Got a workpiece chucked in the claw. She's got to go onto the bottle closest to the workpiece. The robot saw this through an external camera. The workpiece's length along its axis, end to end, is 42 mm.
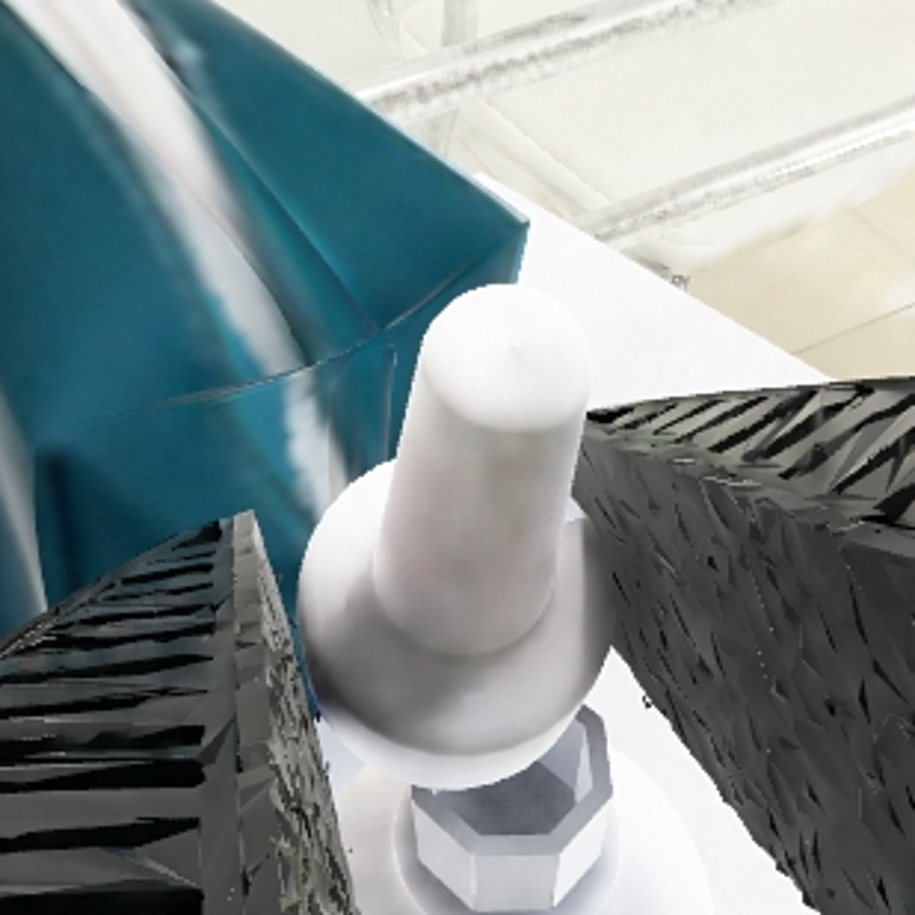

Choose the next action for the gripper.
Tilt the workpiece's back end 5° to the left and 16° away from the viewer, pivoting on its lower end. Move the workpiece 4.5 mm to the right and 5.7 mm toward the viewer. Then push it straight on.
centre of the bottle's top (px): (510, 759)
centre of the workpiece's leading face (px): (445, 649)
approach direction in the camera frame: [0.05, 0.60, 0.79]
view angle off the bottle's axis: 25°
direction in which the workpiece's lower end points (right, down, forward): [-0.02, 0.36, 0.93]
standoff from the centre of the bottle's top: 5.3 mm
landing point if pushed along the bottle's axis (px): (447, 686)
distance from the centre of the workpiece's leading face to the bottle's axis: 7.3 mm
